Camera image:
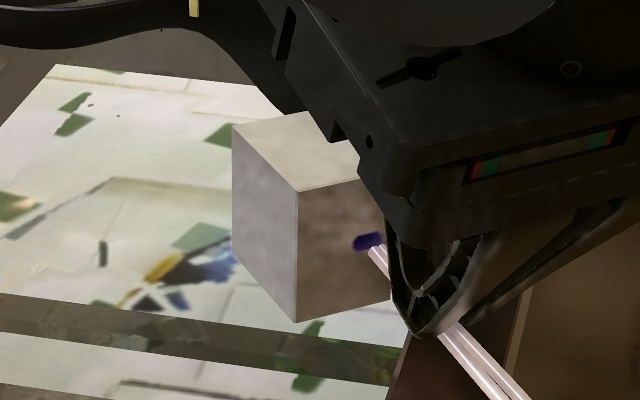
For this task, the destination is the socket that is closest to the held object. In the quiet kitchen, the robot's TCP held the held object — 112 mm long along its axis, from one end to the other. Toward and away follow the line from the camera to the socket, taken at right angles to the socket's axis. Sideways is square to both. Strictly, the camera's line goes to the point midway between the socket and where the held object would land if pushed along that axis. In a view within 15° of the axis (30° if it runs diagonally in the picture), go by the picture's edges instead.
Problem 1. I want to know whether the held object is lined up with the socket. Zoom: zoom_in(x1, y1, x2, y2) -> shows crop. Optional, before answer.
zoom_in(330, 210, 430, 310)
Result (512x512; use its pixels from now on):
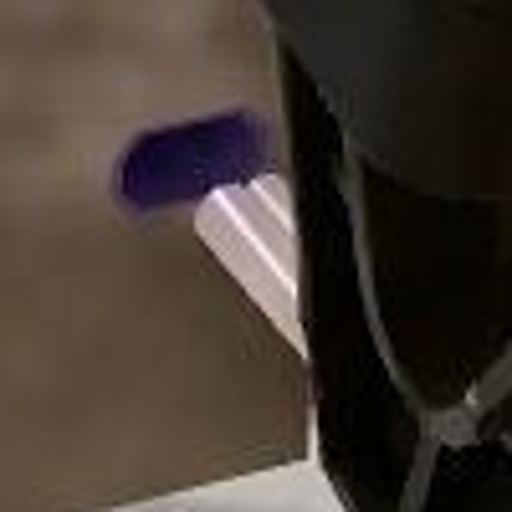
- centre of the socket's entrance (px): [189, 162]
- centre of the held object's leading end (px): [241, 207]
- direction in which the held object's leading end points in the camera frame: [-0.48, -0.54, 0.70]

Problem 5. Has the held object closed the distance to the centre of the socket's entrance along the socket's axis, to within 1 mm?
yes
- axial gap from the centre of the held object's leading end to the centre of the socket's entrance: 0.8 mm
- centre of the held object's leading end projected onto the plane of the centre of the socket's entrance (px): [233, 198]

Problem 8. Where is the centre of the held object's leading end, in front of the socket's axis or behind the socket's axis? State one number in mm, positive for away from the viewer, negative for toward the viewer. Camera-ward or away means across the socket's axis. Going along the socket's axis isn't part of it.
3.4

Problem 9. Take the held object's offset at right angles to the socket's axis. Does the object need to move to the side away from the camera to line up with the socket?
No

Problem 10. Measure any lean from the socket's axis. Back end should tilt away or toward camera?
toward

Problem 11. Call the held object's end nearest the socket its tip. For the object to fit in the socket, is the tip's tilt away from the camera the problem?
No
